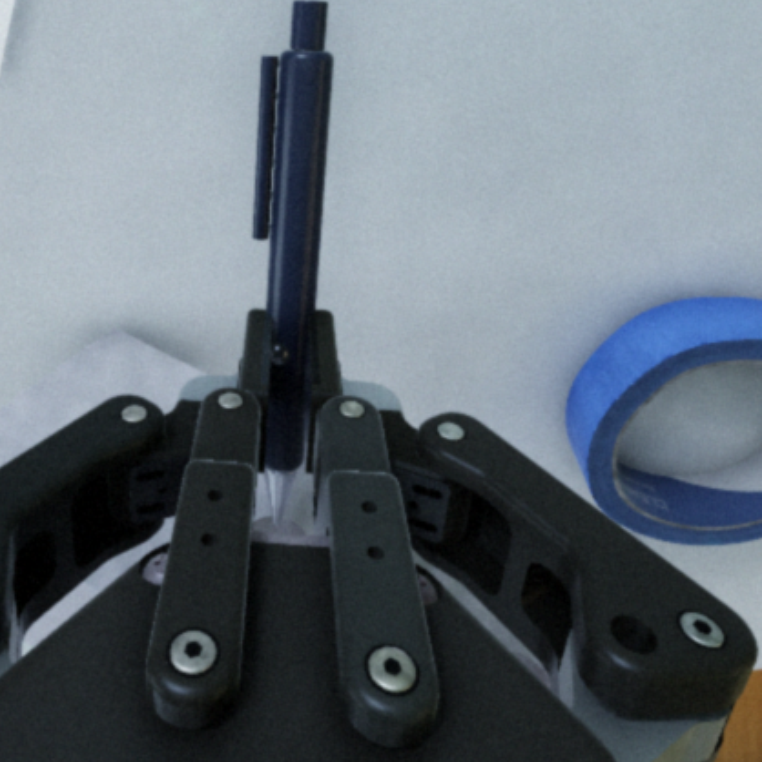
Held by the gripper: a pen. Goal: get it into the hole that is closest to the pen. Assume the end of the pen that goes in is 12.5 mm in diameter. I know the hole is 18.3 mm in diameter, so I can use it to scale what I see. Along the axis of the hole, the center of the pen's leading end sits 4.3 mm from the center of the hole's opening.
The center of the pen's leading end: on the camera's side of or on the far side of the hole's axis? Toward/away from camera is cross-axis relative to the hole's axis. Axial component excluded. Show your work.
Leading end at (276, 523), hole at (276, 543)
Gap along the axis ≈ 4.3 mm
Pushed straight in, it lands at (275, 534)
Its miss has a component of 8.6 px away from the camera
Scale that way ≈ 3.08 px/mm
Offset = 8.6 / 3.08 = 2.8 mm
So: far side
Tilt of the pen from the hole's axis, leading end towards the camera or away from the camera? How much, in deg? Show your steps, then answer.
If it were straight, the pen would be seen about 40° from end-on
It's seen about 53° from end-on
Its rear end leans 53 - 40 = 13° away from the camera, so its leading end points towards the camera
So: 13° towards
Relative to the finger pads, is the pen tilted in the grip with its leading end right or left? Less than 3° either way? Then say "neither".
neither
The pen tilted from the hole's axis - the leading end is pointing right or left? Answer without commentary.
right
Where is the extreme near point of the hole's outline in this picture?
(272, 573)
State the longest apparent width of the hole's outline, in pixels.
68
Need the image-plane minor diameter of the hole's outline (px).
56
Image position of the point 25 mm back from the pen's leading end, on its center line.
(282, 442)
